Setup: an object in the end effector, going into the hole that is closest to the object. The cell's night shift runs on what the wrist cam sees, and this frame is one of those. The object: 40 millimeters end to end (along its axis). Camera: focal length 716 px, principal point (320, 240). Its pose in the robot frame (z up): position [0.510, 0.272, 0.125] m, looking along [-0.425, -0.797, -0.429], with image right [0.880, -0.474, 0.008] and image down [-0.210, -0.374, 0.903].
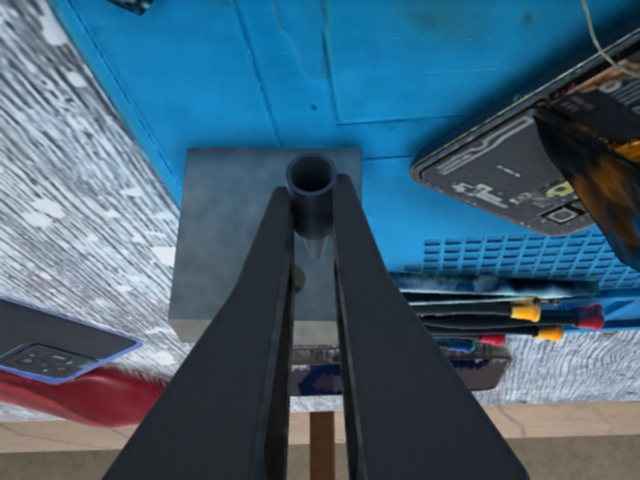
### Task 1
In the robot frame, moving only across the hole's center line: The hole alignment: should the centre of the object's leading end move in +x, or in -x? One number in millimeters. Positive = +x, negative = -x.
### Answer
-8
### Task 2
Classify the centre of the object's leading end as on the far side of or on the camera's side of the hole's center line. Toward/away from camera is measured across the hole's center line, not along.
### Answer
Camera's side
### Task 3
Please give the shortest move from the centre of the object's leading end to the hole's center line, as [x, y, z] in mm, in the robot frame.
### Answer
[-7.6, 3.9, -3.7]
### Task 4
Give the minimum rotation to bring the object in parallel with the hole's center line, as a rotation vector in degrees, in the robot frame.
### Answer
[0, 0, 0]
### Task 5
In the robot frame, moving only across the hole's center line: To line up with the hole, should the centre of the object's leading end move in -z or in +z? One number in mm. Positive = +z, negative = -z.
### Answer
-4
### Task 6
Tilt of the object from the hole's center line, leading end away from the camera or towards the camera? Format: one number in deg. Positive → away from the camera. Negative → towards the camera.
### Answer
0
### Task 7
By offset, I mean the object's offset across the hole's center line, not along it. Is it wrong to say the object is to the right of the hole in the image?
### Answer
No
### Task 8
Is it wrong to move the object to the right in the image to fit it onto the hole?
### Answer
Yes
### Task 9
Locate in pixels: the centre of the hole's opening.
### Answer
(288, 279)
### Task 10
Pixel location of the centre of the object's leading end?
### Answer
(316, 255)
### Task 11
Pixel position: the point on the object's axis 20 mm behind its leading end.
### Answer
(315, 219)
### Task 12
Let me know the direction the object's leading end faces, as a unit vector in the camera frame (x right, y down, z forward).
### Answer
[0.01, 0.43, 0.90]
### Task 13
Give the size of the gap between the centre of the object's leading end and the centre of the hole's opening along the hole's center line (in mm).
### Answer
24
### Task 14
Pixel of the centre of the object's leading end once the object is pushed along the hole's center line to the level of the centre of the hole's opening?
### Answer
(318, 291)
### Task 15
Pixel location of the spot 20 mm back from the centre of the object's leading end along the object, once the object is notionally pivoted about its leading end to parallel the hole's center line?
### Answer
(314, 218)
